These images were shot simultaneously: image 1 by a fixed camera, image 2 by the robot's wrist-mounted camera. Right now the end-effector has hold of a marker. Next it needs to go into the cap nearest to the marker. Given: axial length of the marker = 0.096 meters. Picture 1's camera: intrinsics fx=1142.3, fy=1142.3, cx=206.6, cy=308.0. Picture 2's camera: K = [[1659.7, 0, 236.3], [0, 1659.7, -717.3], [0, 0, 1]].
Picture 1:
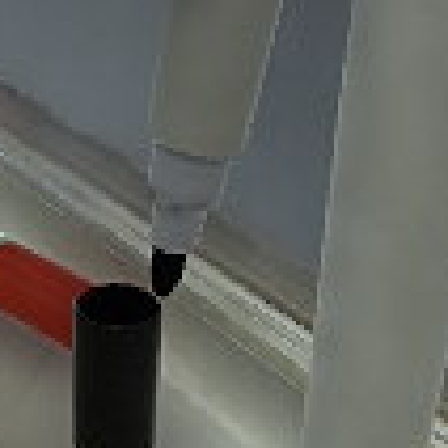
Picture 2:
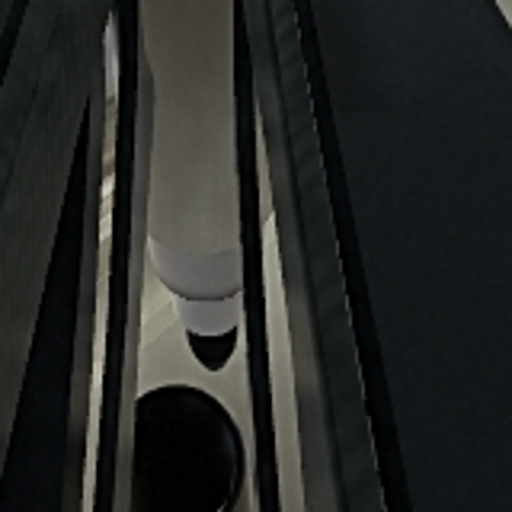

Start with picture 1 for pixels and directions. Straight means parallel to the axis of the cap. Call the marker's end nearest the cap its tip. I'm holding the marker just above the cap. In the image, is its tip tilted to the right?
No
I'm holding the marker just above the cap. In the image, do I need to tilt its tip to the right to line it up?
Yes
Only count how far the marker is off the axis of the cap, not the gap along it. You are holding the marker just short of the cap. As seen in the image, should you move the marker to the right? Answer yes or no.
No
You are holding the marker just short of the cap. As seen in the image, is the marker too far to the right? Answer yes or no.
Yes
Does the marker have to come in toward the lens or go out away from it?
out
